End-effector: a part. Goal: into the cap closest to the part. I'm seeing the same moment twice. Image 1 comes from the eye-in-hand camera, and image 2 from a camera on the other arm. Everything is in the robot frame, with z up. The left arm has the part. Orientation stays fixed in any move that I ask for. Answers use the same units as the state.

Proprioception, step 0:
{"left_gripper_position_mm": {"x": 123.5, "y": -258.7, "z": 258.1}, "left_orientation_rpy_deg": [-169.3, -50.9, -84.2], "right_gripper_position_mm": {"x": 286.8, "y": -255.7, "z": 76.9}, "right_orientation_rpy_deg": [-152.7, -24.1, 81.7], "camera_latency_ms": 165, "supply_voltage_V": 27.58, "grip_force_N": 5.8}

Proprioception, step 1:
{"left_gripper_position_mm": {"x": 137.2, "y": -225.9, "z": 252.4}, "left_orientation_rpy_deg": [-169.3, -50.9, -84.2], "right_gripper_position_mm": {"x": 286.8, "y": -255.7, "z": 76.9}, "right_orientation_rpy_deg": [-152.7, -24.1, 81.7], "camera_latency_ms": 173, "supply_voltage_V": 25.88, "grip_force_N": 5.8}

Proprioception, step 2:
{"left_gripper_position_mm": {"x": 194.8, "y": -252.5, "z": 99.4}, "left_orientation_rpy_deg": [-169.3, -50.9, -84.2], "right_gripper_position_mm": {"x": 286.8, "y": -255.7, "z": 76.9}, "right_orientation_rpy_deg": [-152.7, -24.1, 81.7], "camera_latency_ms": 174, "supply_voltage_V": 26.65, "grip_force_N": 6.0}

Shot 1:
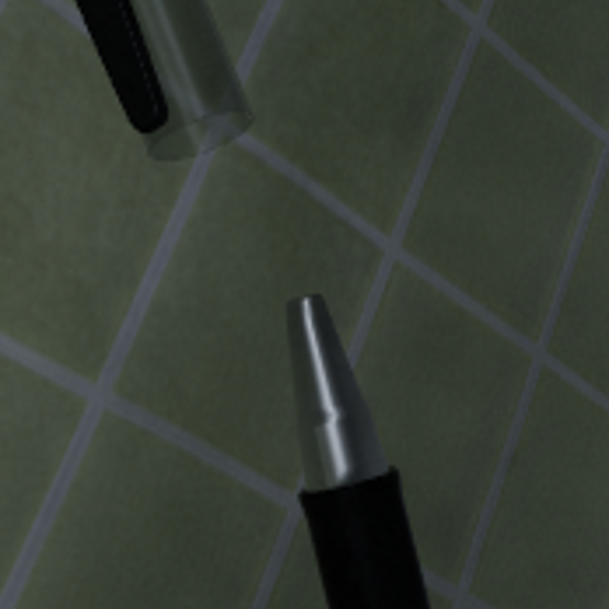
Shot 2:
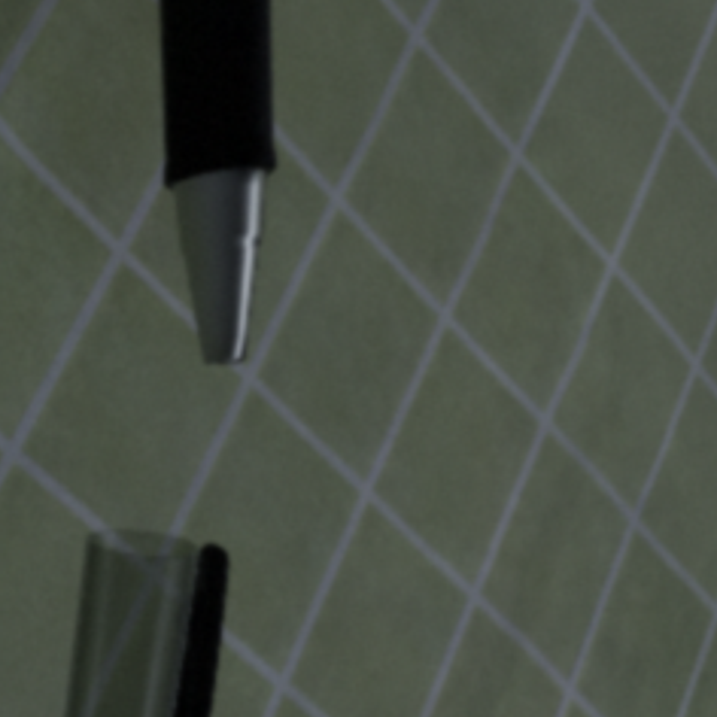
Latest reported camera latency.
174 ms
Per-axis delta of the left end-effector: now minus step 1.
{"x": 57.6, "y": -26.6, "z": -153.0}
